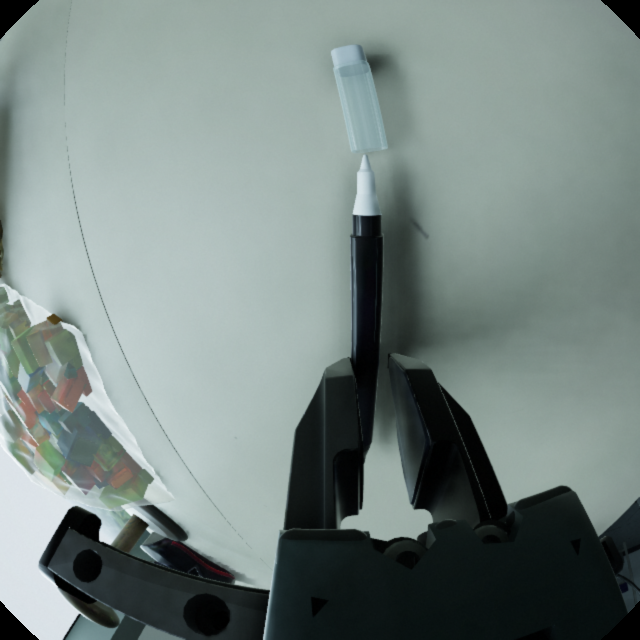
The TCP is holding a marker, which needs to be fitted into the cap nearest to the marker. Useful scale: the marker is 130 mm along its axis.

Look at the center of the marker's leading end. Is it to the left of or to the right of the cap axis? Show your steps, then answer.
Leading end at (365, 153), cap at (370, 149)
Gap along the axis ≈ 1.4 mm
Pushed straight in, it lands at (364, 149)
Its miss has a component of 5.5 px left
Scale that way ≈ 3.53 px/mm
Offset = 5.5 / 3.53 = 1.6 mm
Answer: Left
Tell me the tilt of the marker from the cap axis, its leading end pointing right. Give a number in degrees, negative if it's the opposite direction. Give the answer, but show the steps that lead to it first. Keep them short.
Leading end at (365, 153)
50 mm back along its center line: (366, 317)
If it were straight, that would be at (388, 316)
The difference has a component of 22.0 px left
At about 3.11 px/mm, that's 22.0 / 3.11 = 7.1 mm
Its tail end leans asin(7.1 / 50) = 8° that way, so its leading end points right
Answer: 8
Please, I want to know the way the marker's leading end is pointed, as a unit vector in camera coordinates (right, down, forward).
[-0.05, -0.90, -0.44]
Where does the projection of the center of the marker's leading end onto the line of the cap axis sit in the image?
(370, 154)
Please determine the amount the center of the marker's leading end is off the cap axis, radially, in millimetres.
3.9 mm
